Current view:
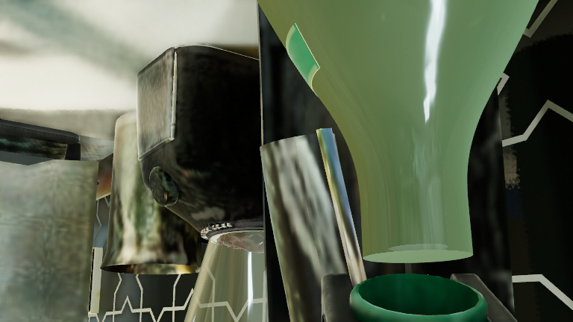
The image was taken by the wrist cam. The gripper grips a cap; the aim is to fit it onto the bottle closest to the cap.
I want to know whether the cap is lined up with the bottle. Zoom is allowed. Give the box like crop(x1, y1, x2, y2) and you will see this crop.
crop(330, 112, 540, 322)
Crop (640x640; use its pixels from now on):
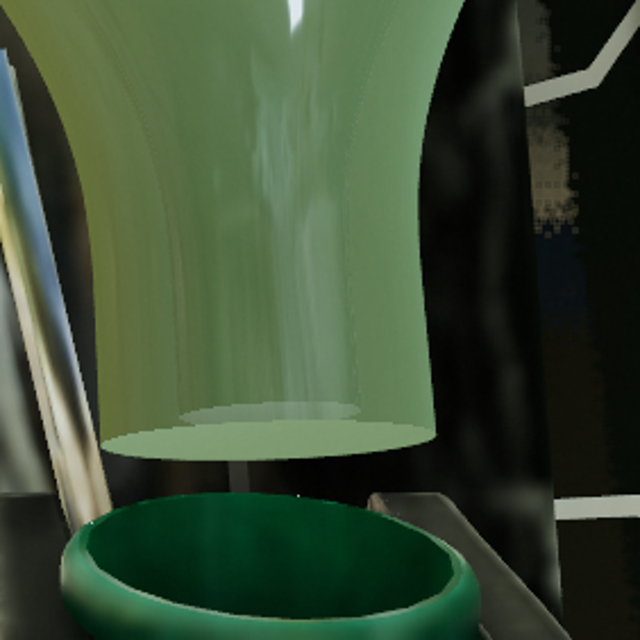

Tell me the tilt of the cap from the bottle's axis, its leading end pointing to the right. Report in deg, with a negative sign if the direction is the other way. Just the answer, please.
5

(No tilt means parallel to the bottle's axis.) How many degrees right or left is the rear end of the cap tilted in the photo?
5° left.

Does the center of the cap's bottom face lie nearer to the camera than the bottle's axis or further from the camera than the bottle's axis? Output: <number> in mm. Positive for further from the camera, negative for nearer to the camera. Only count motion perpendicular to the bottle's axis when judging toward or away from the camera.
0.7

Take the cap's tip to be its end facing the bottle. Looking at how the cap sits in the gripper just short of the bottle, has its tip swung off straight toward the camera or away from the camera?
Its tip has swung 23° toward the camera.

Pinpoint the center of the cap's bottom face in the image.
(266, 551)

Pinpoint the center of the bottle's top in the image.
(265, 441)

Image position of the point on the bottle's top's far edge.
(266, 459)

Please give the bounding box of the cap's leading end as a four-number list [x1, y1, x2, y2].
[62, 488, 480, 630]

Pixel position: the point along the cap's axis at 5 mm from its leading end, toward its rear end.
(265, 614)

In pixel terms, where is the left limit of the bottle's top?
(99, 447)

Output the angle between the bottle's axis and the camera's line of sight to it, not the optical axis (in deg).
83°

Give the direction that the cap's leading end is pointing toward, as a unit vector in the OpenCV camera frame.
[0.00, -0.99, -0.13]

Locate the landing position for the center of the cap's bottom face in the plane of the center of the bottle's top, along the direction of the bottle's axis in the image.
(259, 443)

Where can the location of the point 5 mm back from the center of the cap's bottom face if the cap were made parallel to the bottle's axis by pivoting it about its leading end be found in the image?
(271, 619)

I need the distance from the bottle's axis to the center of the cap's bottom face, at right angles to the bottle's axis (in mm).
0.9 mm
